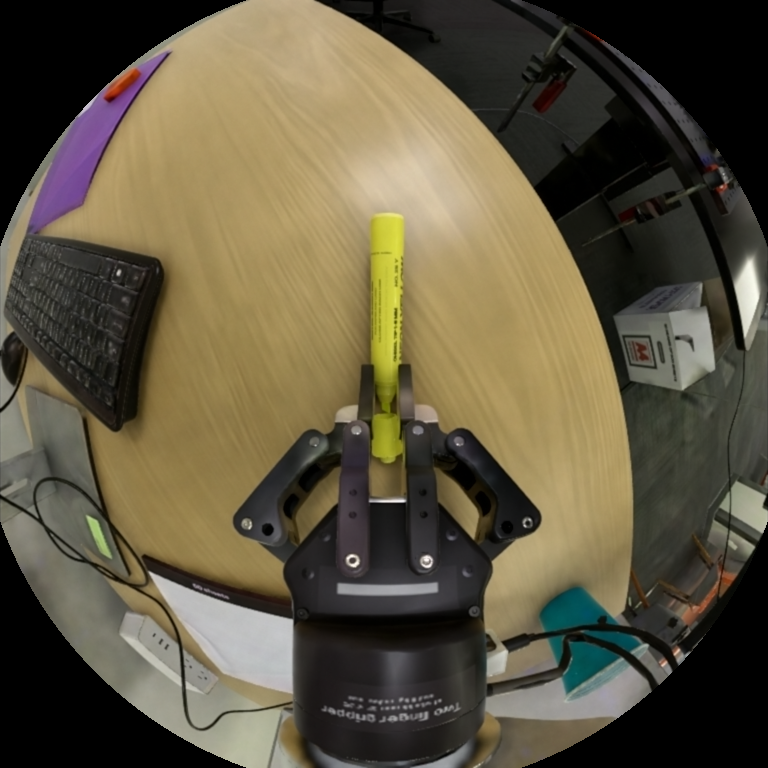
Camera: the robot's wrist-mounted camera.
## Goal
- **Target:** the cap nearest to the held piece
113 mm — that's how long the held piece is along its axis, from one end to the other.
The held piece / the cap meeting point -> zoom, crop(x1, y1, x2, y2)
crop(350, 340, 450, 440)
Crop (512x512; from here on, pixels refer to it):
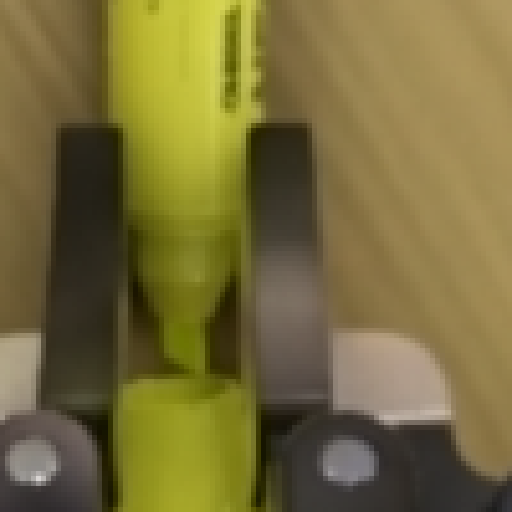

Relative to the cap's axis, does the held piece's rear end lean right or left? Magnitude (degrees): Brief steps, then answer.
Leading end at (191, 371)
30 mm back along its center line: (193, 125)
If it were straight, that would be at (167, 117)
The difference has a component of 24.8 px right
At about 8.88 px/mm, that's 24.8 / 8.88 = 2.8 mm
Its rear end leans asin(2.8 / 30) = 5° that way, so its leading end points left
So: 5° right

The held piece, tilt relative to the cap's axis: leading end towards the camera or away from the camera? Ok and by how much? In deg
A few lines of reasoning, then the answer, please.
If it were straight, the held piece would be seen about 76° from end-on
It's seen about 64° from end-on
Its rear end leans 76 - 64 = 12° towards the camera, so its leading end points away from the camera
So: 12° away

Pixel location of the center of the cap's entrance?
(174, 391)

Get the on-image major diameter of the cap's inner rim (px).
114

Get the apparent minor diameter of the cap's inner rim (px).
28

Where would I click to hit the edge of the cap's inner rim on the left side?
(117, 396)

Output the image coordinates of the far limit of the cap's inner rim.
(173, 377)

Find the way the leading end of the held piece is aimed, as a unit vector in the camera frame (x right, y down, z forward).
[-0.01, 0.94, 0.34]

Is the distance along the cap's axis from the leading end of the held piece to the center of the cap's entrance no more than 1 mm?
Yes

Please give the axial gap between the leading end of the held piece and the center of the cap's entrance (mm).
0.9

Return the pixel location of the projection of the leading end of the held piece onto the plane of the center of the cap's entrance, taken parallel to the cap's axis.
(191, 378)
